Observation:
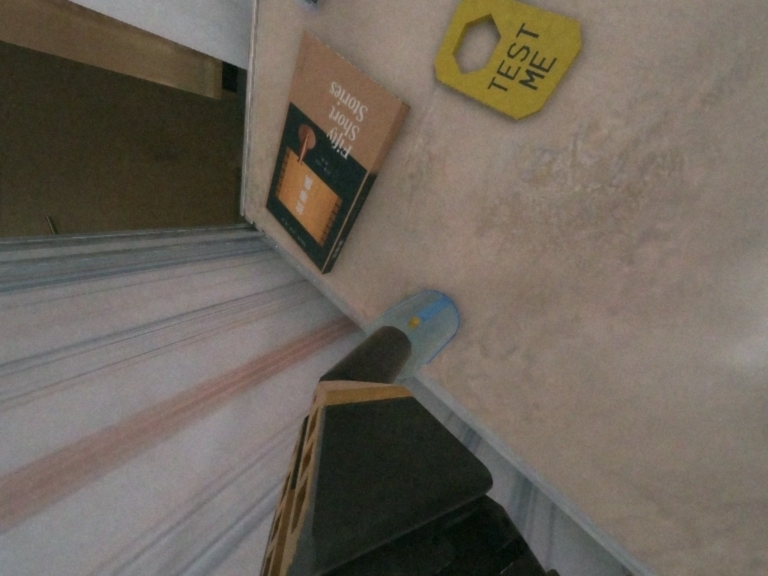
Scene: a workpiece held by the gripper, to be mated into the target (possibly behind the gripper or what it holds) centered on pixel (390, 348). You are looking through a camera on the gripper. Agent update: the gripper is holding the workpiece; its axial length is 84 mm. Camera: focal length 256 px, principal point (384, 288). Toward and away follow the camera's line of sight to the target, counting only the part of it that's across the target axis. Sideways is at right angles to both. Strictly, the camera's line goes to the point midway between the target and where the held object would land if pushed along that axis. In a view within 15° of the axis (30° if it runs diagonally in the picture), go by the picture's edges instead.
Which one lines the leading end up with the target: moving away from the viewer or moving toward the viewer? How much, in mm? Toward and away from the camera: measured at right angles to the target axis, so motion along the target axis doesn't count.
6.7 mm away
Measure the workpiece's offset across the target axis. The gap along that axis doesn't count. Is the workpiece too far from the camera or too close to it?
Too close to the camera, by 6.7 mm.
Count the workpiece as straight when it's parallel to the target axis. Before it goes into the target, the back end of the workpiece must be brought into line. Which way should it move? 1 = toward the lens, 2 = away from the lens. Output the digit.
2
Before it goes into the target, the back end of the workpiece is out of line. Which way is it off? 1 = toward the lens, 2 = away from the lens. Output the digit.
1
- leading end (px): (390, 346)
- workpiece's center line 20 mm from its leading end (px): (380, 358)
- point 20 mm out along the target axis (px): (374, 360)
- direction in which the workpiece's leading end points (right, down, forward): [0.37, -0.20, 0.91]
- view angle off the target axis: 45.6 degrees
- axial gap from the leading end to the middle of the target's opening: 5.4 mm
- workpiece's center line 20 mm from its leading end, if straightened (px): (373, 359)
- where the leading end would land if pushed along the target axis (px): (394, 343)
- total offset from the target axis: 6.9 mm
